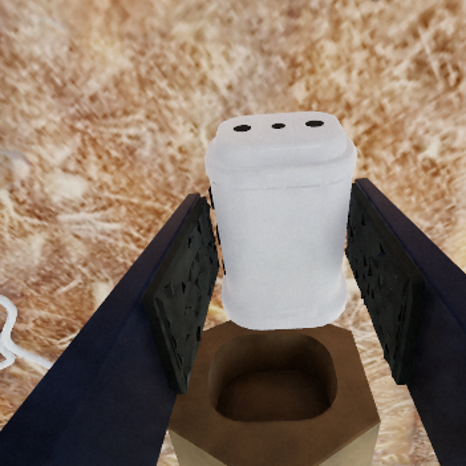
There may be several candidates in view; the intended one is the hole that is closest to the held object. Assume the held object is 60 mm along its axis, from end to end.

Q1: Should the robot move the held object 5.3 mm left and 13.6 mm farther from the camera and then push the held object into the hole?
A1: Not yet. That move goes the wrong way. Tilt the held object's back end 9° farther from the camera, pivoting on its leading end. Shift the held object 5.3 mm left and 13.6 mm closer to the camera. Then push it straight in.
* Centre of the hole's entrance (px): (271, 371)
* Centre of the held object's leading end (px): (283, 290)
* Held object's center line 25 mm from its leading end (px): (281, 236)
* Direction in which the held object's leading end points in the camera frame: [0.06, 0.77, 0.64]
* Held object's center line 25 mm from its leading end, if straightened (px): (282, 229)
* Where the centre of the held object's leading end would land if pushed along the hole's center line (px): (284, 343)
